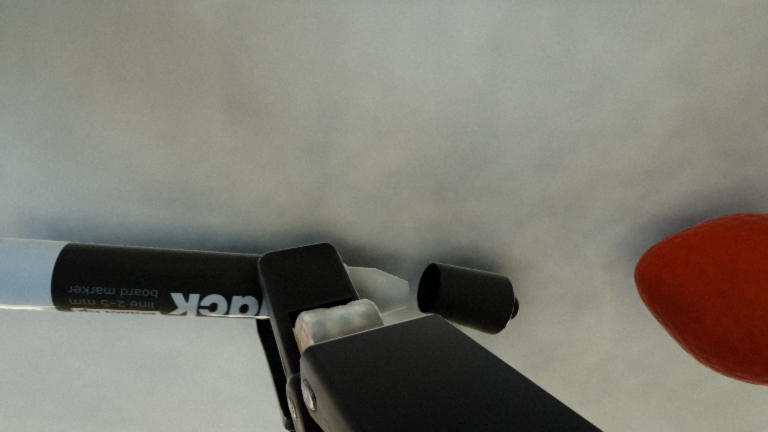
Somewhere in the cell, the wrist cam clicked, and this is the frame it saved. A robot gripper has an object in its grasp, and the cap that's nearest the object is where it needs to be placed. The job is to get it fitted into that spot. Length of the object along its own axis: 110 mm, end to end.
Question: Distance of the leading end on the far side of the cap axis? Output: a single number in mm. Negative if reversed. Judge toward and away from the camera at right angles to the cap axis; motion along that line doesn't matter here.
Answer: 5.7
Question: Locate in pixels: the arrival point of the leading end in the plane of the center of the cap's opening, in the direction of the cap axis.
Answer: [418, 297]
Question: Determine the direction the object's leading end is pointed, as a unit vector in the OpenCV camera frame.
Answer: [0.97, 0.09, 0.22]
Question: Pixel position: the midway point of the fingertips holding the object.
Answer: [290, 277]
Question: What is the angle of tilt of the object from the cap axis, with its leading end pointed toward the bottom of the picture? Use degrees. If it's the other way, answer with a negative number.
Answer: -9.7
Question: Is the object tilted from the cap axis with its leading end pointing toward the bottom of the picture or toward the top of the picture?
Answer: Up
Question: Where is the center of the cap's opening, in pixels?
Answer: [428, 287]
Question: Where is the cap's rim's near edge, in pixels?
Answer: [439, 290]
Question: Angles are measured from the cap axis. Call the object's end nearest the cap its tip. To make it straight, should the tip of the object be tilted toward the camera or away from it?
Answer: The tip should be tilted 6.4° away from the camera.
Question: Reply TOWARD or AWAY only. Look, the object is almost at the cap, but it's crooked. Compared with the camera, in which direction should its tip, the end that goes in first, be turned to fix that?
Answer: AWAY
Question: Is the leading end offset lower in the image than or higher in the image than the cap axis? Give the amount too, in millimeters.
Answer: Lower, 3.4 mm
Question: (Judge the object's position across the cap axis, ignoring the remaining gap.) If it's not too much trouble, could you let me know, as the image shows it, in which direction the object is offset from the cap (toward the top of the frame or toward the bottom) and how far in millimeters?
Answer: Toward the bottom of the frame, 3.4 mm
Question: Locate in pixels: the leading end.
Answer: [405, 294]
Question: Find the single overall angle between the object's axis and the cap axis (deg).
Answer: 11.6 degrees
